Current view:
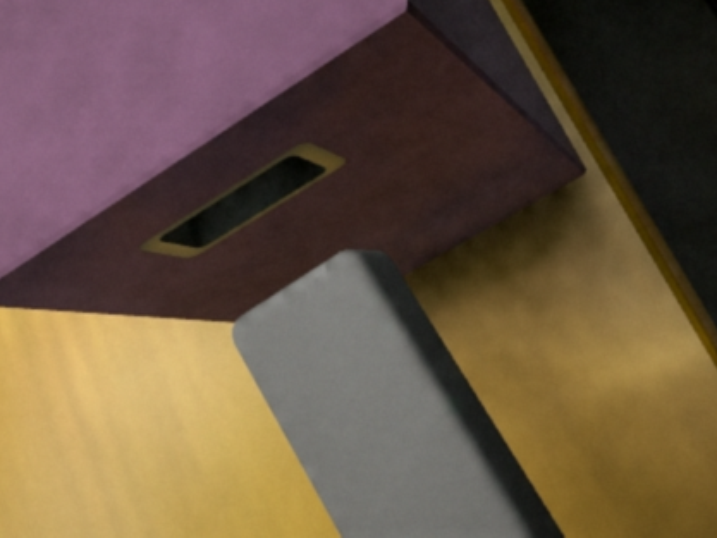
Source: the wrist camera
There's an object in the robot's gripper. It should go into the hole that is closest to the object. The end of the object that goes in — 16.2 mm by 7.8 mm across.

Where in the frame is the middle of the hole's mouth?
(243, 204)

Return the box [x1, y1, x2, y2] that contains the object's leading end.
[221, 235, 375, 327]

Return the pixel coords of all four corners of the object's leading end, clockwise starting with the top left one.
(221, 327), (340, 235), (375, 238), (263, 323)

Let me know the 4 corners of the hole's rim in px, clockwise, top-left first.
(155, 240), (292, 153), (329, 169), (201, 248)

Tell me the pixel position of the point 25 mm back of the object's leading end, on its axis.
(434, 514)

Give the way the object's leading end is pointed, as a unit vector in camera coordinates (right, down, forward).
[-0.49, -0.81, 0.31]

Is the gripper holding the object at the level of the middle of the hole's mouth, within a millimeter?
No

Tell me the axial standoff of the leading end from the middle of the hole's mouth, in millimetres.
10.4 mm

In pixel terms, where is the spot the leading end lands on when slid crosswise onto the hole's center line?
(283, 294)

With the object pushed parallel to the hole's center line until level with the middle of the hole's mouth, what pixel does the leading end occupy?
(258, 191)

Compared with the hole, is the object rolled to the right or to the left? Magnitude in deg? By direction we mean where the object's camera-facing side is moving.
Left, 5°

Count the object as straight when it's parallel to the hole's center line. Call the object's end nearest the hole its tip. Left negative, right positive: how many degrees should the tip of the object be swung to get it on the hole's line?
6°

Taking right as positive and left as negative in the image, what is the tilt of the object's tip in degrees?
-6°

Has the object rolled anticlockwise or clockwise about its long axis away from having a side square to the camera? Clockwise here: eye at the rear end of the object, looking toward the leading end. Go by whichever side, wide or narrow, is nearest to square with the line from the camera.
Anticlockwise

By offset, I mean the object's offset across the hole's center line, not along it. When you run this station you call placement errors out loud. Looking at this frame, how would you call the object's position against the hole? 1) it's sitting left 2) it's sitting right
2

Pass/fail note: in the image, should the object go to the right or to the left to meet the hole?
To the left

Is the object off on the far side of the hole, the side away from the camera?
No

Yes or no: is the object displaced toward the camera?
Yes
